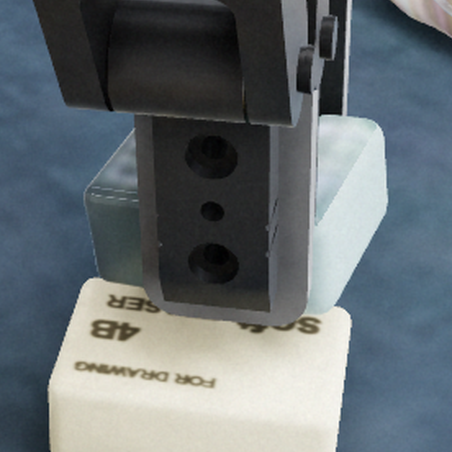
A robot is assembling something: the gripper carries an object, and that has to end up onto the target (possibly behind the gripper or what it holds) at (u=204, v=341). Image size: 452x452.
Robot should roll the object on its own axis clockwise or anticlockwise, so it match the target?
anticlockwise
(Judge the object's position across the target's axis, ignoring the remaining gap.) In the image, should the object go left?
Yes
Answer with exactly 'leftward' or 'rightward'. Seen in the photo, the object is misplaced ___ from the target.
rightward
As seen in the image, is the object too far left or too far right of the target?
Too far right
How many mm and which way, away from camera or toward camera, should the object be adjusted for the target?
14.1 mm toward the camera.
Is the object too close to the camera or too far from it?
Too far
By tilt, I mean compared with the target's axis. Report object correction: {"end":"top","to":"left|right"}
{"end":"top","to":"right"}
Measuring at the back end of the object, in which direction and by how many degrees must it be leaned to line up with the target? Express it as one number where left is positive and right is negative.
-9°
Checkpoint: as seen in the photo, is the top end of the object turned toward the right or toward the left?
left
